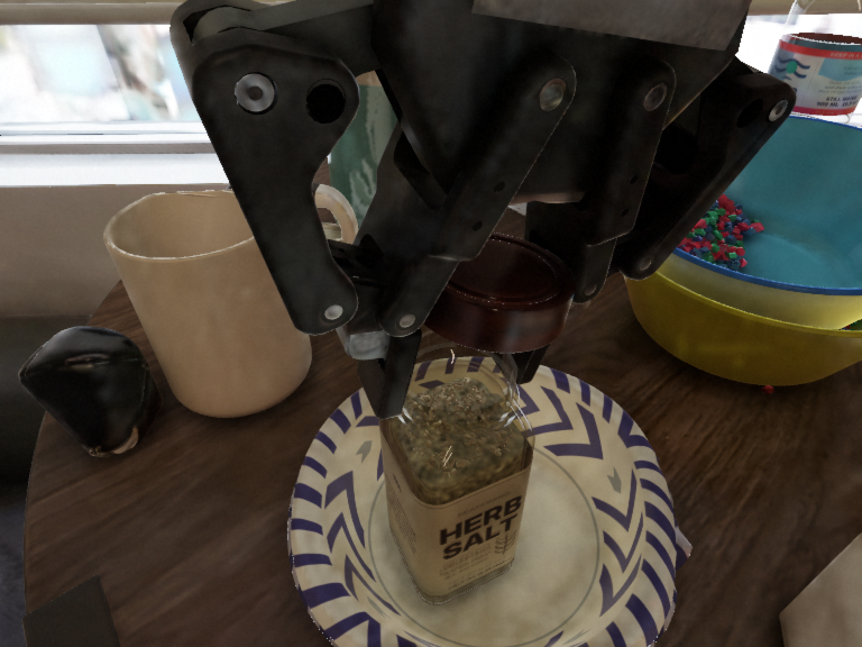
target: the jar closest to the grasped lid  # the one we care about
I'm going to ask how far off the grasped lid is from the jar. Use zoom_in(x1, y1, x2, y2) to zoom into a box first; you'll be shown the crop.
zoom_in(350, 220, 660, 530)
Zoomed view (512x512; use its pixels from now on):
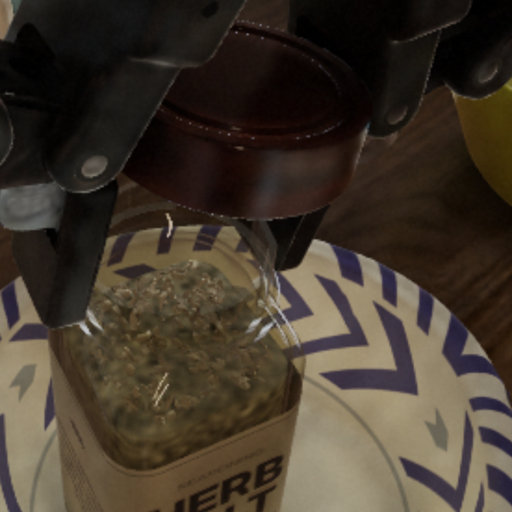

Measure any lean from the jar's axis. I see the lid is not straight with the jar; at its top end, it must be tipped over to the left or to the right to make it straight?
It must be tipped to the left.

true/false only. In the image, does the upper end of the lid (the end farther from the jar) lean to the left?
false

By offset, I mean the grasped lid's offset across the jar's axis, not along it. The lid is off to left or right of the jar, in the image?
Right

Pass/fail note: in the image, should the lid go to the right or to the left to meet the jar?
To the left

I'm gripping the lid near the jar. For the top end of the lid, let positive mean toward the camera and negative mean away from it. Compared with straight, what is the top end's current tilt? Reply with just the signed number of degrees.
-5

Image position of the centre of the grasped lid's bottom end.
[224, 140]

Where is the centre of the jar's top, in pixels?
[174, 240]

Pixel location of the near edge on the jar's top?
[168, 317]

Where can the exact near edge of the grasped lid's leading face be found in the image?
[224, 219]

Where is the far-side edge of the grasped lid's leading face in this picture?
[224, 79]

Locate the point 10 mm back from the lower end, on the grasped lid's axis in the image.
[235, 87]

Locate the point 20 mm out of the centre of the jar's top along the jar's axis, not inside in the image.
[178, 155]

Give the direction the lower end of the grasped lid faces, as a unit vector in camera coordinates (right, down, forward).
[-0.12, 0.82, 0.56]

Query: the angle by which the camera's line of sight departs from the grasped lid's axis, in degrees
59°

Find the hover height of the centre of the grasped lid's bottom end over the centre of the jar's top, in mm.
24 mm

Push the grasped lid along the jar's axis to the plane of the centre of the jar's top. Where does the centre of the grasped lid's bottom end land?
[216, 247]
